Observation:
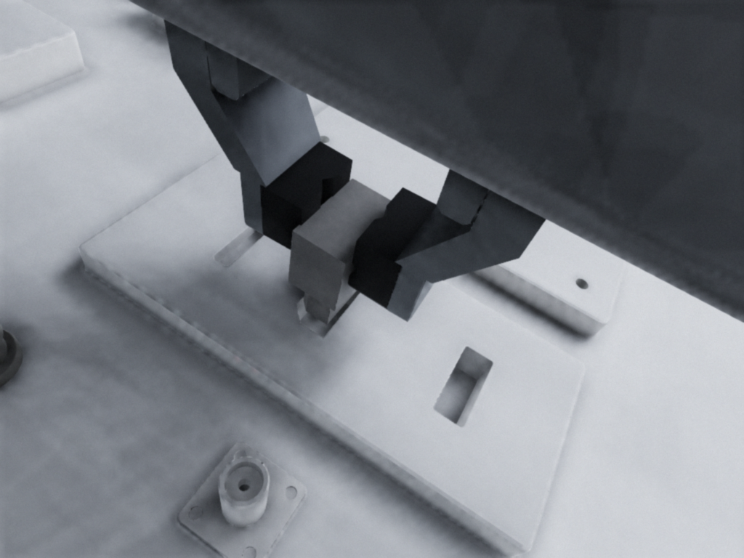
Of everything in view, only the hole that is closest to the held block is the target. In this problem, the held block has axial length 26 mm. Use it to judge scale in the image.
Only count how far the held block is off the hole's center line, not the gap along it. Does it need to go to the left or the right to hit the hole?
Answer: left

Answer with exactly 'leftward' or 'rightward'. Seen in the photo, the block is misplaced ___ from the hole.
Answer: rightward

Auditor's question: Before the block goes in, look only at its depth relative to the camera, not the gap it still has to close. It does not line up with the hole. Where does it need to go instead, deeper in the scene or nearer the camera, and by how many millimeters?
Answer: Nearer the camera, 1 mm
